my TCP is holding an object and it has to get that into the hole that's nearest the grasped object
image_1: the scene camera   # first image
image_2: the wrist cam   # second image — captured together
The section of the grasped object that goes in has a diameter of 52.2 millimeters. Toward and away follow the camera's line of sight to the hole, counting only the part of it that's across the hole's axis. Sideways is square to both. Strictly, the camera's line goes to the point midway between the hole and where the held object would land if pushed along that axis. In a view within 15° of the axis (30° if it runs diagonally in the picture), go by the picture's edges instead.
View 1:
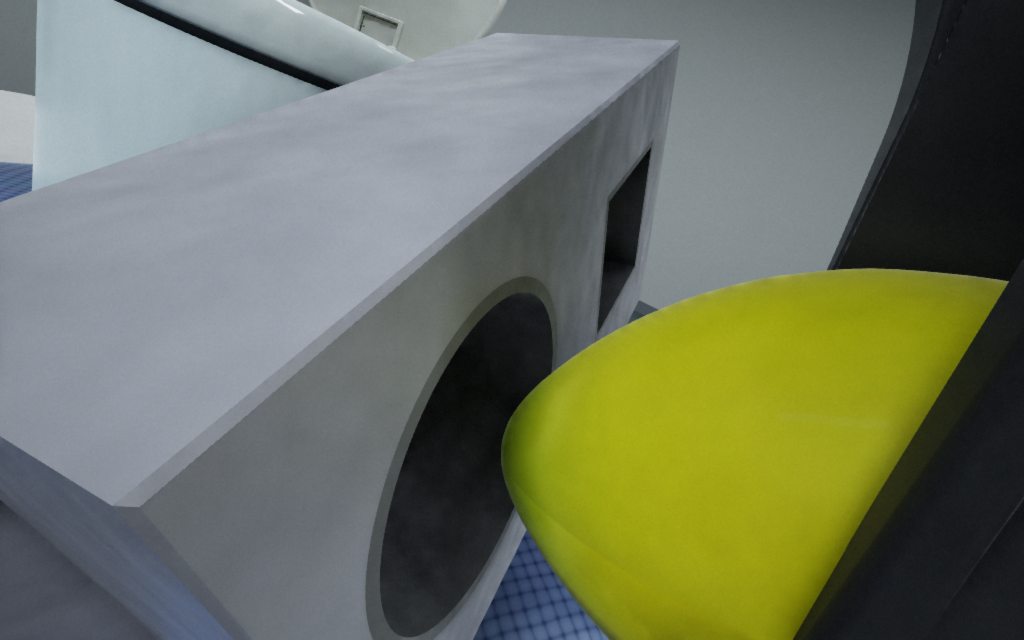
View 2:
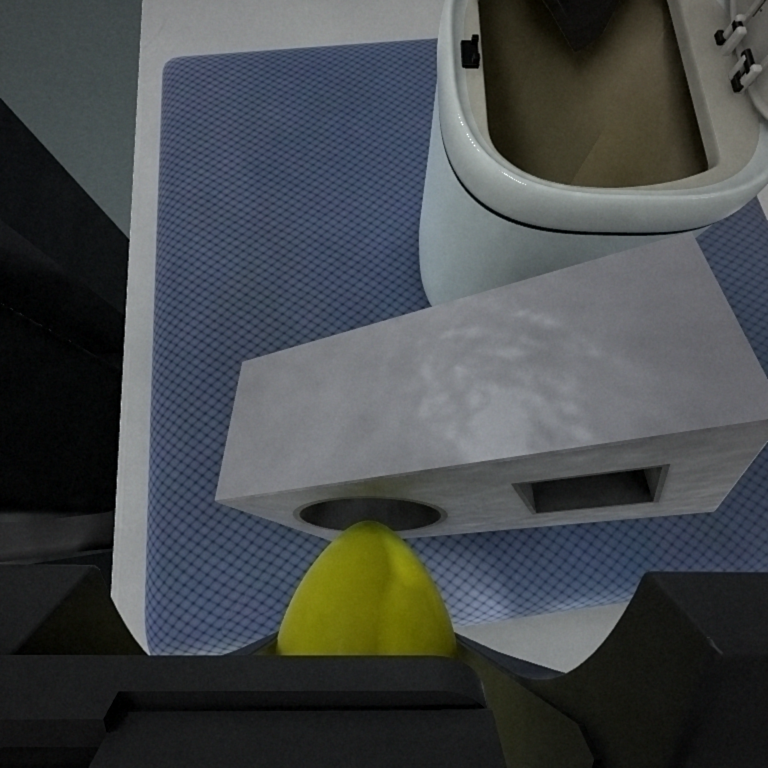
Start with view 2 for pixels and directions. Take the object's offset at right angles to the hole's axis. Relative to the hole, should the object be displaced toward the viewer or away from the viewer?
Away from the viewer
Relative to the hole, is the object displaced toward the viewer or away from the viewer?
Toward the viewer
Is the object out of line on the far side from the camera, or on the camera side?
On the camera side, 4 mm.
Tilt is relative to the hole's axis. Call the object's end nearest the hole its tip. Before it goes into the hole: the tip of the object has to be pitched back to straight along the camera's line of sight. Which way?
Toward the lens
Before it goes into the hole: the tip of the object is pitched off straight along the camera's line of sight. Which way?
Away from the lens
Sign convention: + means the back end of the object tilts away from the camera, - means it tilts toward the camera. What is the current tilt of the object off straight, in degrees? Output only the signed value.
-9.8
